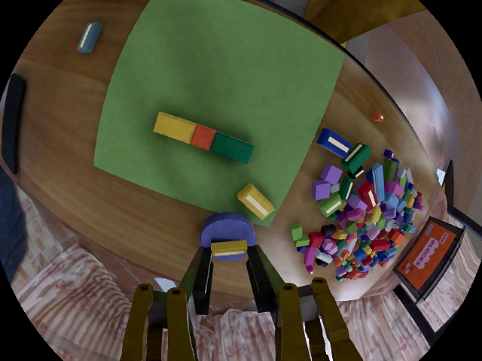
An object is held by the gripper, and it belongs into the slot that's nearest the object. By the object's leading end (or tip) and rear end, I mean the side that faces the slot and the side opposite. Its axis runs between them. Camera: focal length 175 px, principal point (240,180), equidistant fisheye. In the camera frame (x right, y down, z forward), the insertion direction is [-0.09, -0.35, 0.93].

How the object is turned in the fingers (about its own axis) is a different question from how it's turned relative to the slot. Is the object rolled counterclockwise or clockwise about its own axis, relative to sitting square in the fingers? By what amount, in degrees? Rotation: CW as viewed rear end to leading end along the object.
counterclockwise, 5 degrees
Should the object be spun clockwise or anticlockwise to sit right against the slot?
clockwise
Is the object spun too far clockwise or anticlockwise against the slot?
anticlockwise
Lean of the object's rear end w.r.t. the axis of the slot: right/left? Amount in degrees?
0 degrees
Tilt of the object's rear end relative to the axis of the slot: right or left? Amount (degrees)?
0 degrees
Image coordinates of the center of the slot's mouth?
(228,242)
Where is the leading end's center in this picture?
(229,244)
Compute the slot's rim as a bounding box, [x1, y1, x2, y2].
[210, 237, 245, 246]
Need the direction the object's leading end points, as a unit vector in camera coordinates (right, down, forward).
[-0.08, -0.33, 0.94]
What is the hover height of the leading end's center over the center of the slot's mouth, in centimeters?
0.61 cm
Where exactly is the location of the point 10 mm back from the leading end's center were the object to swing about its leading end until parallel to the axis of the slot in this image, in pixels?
(229,252)
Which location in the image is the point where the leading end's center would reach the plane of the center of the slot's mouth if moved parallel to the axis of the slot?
(228,240)
